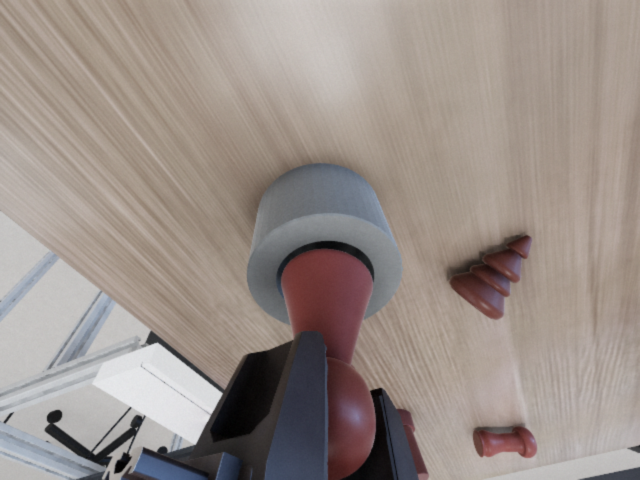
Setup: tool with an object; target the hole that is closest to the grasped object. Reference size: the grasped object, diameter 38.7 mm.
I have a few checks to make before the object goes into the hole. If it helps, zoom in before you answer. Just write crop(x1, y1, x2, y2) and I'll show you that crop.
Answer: crop(250, 200, 420, 370)
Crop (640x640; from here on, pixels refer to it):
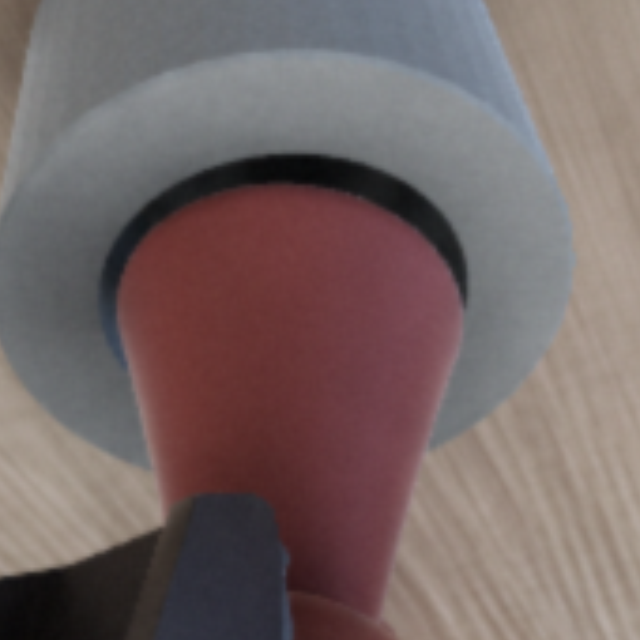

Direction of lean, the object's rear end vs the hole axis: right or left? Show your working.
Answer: Leading end at [289, 306]
20 mm back along its center line: [278, 447]
If it were straight, that would be at [303, 443]
The difference has a component of 26.0 px left
At about 9.91 px/mm, that's 26.0 / 9.91 = 2.6 mm
Its rear end leans asin(2.6 / 20) = 7° that way, so its leading end points right
Answer: left

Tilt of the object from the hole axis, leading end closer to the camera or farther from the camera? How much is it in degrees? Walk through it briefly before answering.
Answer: If it were straight, the object would be seen about 43° from end-on
It's seen about 45° from end-on
Its rear end leans 45 - 43 = 2° farther from the camera, so its leading end points closer to the camera
Answer: closer, 2°

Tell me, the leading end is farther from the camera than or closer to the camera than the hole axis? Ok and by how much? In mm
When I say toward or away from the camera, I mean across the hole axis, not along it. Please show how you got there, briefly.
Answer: Leading end at [289, 306], hole at [284, 302]
Gap along the axis ≈ 3.2 mm
Pushed straight in, it lands at [287, 287]
Its miss has a component of 14.7 px closer to the camera
Scale that way ≈ 6.35 px/mm
Offset = 14.7 / 6.35 = 2.3 mm
Answer: closer, 2.3 mm

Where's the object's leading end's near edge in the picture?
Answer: [275, 175]

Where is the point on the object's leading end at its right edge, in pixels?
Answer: [459, 305]

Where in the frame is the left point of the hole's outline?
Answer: [100, 321]

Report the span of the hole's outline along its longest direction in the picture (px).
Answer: 371 px

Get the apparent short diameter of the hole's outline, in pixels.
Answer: 273 px

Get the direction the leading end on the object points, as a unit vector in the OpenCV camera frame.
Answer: [0.07, -0.61, 0.79]

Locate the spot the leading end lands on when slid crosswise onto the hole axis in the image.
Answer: [286, 321]
